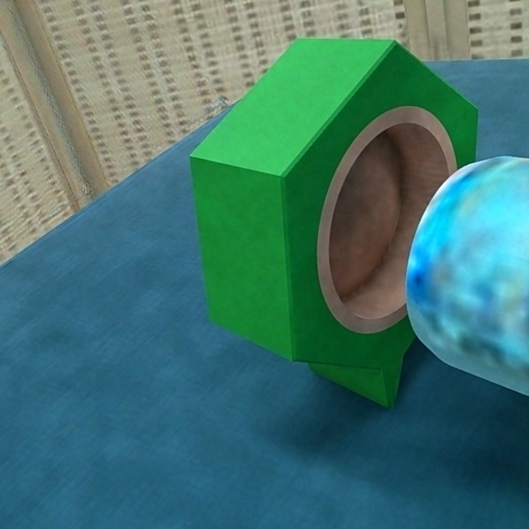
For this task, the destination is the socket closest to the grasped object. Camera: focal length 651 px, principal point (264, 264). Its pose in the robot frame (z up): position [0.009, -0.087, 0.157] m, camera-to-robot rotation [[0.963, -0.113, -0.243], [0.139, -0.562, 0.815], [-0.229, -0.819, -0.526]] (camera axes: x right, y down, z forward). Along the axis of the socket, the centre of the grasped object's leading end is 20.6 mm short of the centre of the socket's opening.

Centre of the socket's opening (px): (395, 224)
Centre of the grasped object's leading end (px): (462, 258)
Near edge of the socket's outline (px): (334, 207)
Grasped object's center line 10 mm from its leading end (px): (497, 266)
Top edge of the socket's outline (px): (422, 126)
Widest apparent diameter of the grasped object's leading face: 195 px
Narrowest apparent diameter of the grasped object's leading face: 99 px
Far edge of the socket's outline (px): (443, 237)
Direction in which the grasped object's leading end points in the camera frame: [-0.67, -0.23, 0.71]
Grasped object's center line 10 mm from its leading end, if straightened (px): (497, 267)
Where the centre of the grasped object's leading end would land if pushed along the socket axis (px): (398, 240)
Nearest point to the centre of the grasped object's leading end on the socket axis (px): (460, 240)

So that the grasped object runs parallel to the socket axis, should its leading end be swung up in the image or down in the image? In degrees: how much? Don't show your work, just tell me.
0.9 deg up

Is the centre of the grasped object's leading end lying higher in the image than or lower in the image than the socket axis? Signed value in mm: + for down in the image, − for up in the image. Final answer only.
4.3

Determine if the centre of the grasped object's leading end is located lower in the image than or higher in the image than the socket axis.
Lower

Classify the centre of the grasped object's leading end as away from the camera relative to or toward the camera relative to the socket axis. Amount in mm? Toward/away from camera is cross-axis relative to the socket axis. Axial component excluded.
4.1 mm away

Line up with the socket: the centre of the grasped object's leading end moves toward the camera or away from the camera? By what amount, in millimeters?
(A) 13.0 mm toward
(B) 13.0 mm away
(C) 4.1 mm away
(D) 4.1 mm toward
D

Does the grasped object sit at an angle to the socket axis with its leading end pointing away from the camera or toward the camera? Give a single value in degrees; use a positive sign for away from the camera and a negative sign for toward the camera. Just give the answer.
1.9

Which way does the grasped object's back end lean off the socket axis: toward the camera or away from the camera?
Toward

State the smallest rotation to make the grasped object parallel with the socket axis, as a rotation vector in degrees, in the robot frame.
[1, 1, 1]

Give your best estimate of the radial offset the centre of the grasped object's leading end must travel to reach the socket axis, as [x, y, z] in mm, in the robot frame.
[-0.3, -0.4, 6.0]

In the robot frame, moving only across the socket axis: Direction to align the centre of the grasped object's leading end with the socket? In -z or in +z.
+z

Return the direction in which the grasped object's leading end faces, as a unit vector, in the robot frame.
[-0.79, 0.62, -0.03]
